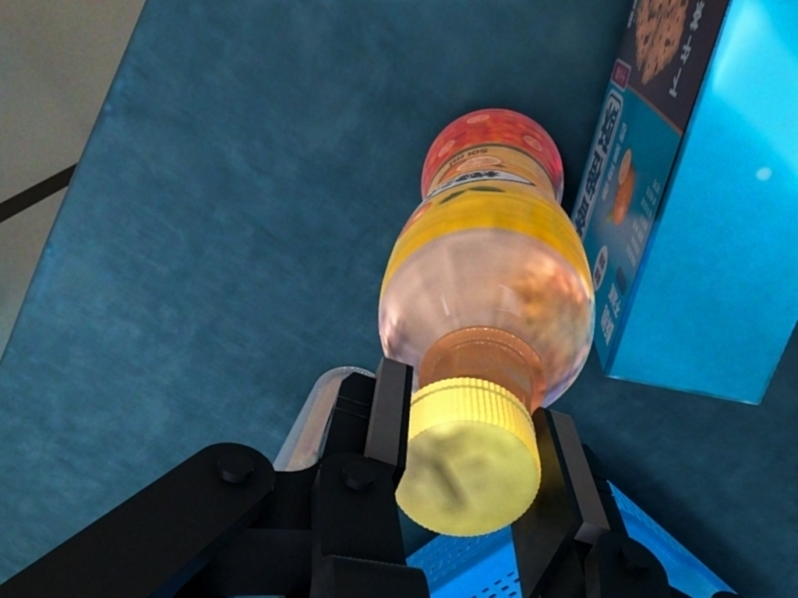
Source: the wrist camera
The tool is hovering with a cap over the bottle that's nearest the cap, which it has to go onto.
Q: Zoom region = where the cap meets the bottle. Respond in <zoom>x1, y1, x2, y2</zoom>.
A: <zoom>340, 280, 580, 520</zoom>
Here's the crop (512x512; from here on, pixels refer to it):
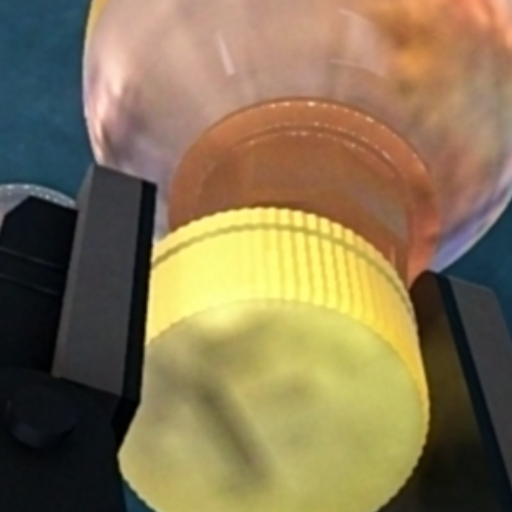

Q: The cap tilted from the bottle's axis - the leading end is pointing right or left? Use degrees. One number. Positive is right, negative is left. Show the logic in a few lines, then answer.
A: Leading end at (260, 338)
10 mm back along its center line: (266, 402)
If it were straight, that would be at (256, 404)
The difference has a component of 9.1 px right
At about 10.78 px/mm, that's 9.1 / 10.78 = 0.8 mm
Its tail end leans asin(0.8 / 10) = 5° that way, so its leading end points left
So: -5

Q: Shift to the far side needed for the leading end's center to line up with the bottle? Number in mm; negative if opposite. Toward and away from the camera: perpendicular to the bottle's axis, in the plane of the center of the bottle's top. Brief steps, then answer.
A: Leading end at (260, 338), bottle at (299, 281)
Gap along the axis ≈ 15.1 mm
Pushed straight on, it lands at (265, 252)
Its miss has a component of 27.5 px to the near side
Scale that way ≈ 7.63 px/mm
Offset = 27.5 / 7.63 = 3.6 mm
So: 3.6
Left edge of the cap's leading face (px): (107, 336)
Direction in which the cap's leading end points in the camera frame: [0.03, -0.41, 0.91]
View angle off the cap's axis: 36°
